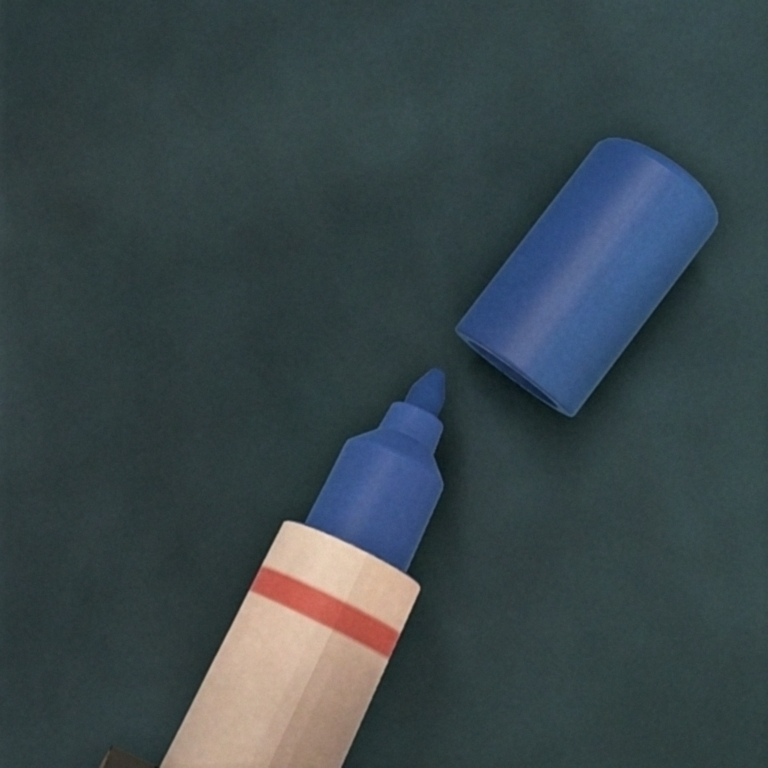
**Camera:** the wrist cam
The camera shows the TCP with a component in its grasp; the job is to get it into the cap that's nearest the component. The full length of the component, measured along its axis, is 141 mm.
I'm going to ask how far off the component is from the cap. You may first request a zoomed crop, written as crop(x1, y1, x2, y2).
crop(298, 180, 768, 650)
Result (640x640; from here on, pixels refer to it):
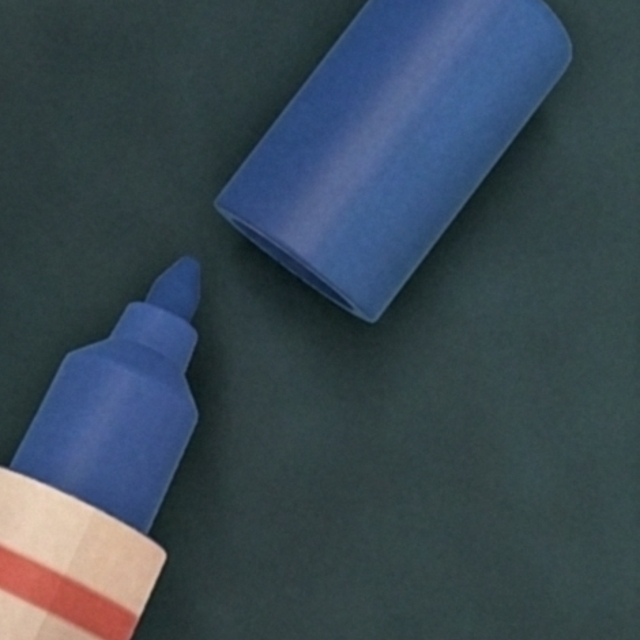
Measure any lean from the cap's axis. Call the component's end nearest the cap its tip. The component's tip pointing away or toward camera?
away
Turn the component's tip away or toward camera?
toward
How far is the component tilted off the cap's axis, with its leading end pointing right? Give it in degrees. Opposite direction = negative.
-12
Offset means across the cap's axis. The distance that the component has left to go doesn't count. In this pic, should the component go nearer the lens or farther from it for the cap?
Farther
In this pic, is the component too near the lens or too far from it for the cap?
Too near
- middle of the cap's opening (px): (291, 263)
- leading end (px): (192, 259)
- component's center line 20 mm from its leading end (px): (100, 451)
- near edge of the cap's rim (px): (297, 260)
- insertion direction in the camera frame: [0.60, -0.80, -0.02]
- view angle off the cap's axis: 86°
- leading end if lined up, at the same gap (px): (257, 309)
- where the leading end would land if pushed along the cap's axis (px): (227, 213)
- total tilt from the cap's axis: 21°
